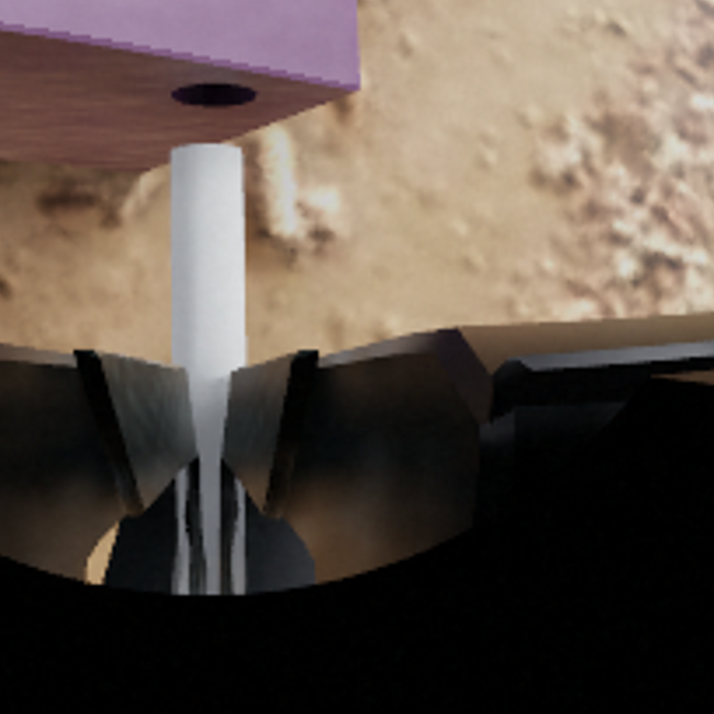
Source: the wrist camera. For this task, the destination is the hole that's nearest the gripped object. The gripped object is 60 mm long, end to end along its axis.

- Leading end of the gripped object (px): x=206, y=152
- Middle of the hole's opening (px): x=214, y=95
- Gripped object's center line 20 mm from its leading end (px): x=208, y=336
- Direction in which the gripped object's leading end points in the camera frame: [-0.01, -0.98, 0.17]
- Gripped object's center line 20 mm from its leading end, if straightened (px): x=205, y=336
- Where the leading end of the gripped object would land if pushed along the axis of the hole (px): x=206, y=103

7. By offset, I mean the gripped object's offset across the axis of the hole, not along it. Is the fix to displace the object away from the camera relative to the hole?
No

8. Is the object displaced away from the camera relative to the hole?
Yes
